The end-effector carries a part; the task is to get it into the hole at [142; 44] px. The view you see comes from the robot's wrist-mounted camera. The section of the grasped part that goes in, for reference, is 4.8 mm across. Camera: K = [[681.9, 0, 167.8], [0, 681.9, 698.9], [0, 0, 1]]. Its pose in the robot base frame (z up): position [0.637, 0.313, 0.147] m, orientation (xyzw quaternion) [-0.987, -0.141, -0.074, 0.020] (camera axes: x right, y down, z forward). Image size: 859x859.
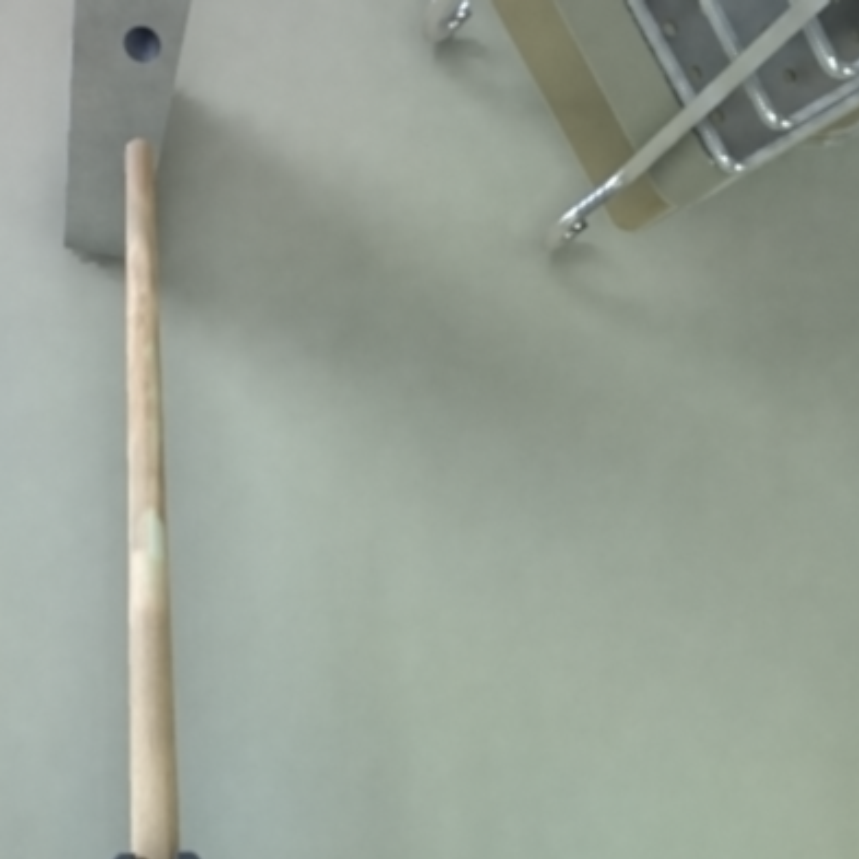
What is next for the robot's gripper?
Swing the part's back end 3.7 deg left, pivoting on its leading end. Shift the part 8.9 mm towards the camera. Then push it straight in.

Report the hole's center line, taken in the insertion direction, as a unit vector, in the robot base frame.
[-0.24, 0.97, 0.00]

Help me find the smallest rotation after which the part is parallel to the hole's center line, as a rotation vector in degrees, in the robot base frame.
[-1, 0, -4]

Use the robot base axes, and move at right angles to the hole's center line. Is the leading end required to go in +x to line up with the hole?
No

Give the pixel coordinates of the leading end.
[139, 148]

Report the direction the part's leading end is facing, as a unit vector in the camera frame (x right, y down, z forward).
[-0.03, -1.00, 0.00]

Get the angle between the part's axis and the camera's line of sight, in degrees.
50.8

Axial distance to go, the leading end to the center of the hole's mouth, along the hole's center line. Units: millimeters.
8.2 mm

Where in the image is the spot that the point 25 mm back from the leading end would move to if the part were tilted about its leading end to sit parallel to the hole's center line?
[133, 300]

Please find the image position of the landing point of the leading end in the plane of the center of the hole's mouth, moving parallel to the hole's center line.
[141, 98]
